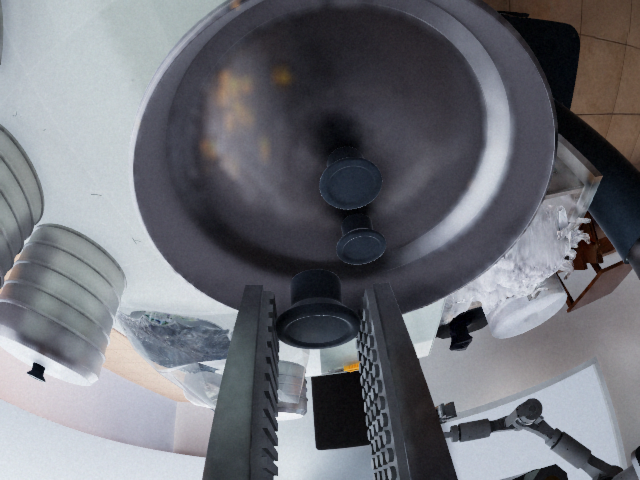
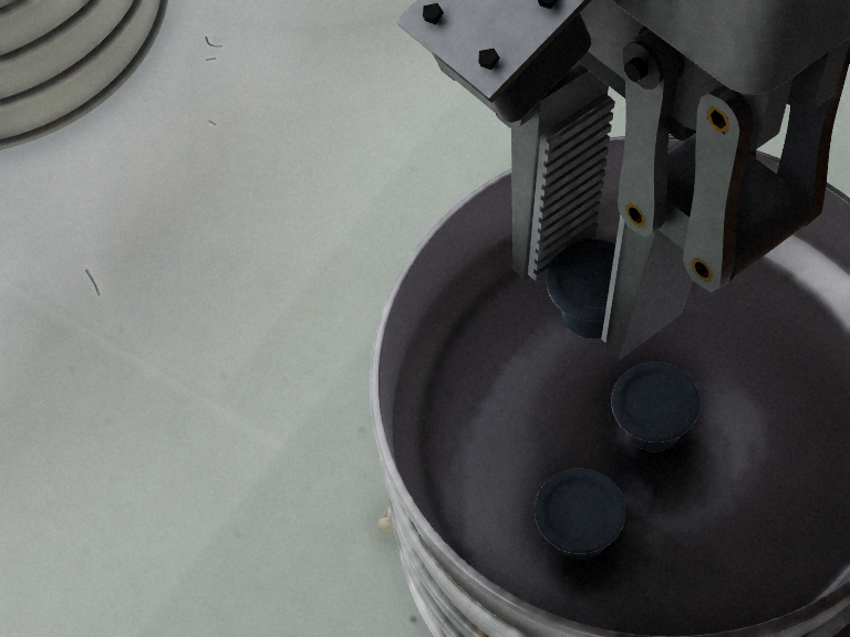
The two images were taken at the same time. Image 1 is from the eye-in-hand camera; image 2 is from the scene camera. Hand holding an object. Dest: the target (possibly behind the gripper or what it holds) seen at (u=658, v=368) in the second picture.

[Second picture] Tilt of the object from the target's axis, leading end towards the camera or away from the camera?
Towards
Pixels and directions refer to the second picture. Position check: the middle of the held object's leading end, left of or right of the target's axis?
Left
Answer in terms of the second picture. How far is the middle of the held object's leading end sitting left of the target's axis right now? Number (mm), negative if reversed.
17.9
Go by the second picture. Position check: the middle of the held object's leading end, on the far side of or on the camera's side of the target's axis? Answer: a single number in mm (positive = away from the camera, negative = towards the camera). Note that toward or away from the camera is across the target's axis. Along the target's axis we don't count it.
5.4
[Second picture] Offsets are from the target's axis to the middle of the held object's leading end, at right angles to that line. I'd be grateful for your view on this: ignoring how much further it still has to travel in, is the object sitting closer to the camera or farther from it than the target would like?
farther
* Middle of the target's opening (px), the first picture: (362, 225)
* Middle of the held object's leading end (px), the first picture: (315, 284)
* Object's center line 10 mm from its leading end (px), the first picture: (316, 312)
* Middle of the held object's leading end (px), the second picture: (592, 313)
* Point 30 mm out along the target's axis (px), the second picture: (662, 311)
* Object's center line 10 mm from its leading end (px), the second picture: (594, 292)
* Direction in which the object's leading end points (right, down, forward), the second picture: [0.05, 0.55, 0.83]
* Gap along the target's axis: 17.8 mm
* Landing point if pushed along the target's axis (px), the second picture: (592, 347)
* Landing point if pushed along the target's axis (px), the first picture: (312, 242)
